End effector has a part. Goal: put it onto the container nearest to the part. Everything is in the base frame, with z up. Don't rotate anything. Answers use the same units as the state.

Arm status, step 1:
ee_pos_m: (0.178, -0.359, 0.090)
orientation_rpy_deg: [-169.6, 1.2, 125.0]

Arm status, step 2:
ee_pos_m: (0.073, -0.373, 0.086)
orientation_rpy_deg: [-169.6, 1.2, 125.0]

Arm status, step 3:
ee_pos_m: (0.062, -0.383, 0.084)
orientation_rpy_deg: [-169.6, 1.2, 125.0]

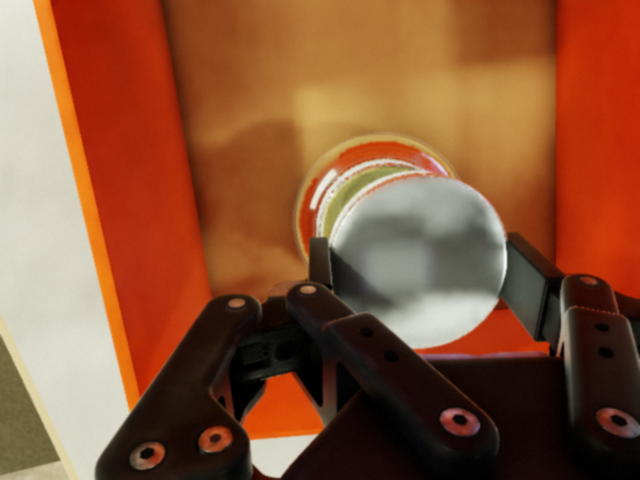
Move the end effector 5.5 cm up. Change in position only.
(0.000, 0.000, 0.055)
